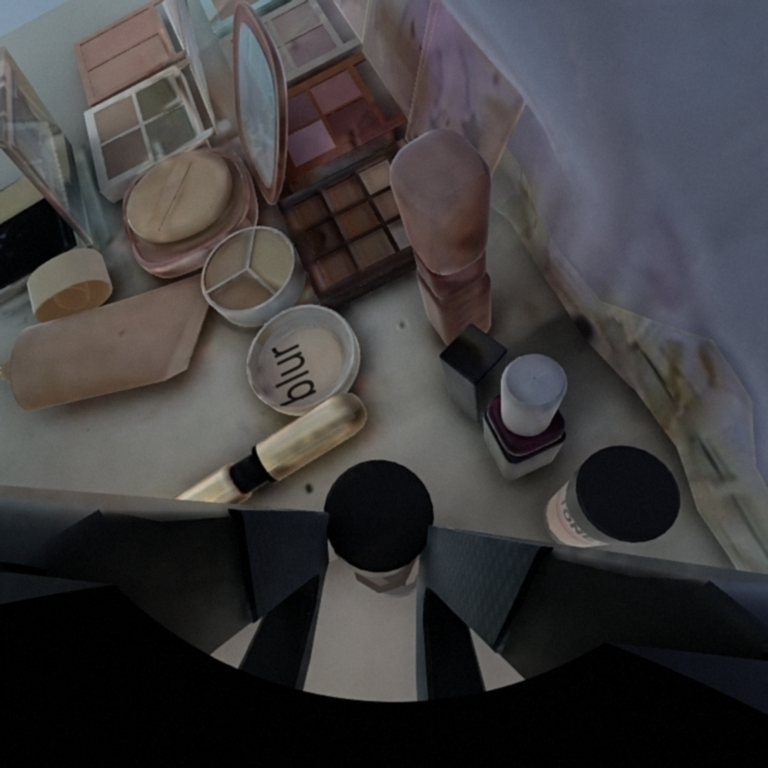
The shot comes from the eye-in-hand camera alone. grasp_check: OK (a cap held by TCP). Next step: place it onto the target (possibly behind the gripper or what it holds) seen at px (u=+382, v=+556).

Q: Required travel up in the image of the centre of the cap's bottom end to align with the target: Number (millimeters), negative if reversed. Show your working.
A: Leading end at x=376, y=526, target at x=382, y=556
Gap along the axis ≈ 9.9 mm
Pushed straight on, it lands at x=386, y=529
Its miss has a component of 27.2 px up in the image
Scale that way ≈ 4.68 px/mm
Offset = 27.2 / 4.68 = 5.8 mm
Answer: -5.8
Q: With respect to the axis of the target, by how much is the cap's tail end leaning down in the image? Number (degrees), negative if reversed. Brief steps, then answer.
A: Leading end at x=376, y=526
10 mm back along its center line: x=377, y=518
If it were straight, that would be at x=364, y=523
The difference has a component of 4.8 px up in the image
At about 5.5 px/mm, that's 4.8 / 5.5 = 0.9 mm
Its tail end leans asin(0.9 / 10) = 5° that way, so its leading end points down in the image
Answer: -5
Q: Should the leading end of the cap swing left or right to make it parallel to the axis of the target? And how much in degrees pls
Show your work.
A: Leading end at x=376, y=526
10 mm back along its center line: x=377, y=518
If it were straight, that would be at x=364, y=523
The difference has a component of 12.9 px right
At about 5.15 px/mm, that's 12.9 / 5.15 = 2.5 mm
Its tail end leans asin(2.5 / 10) = 14° that way, so its leading end points left
Answer: 14° right
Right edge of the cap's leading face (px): x=423, y=527
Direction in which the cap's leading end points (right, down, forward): [-0.04, 0.43, 0.90]
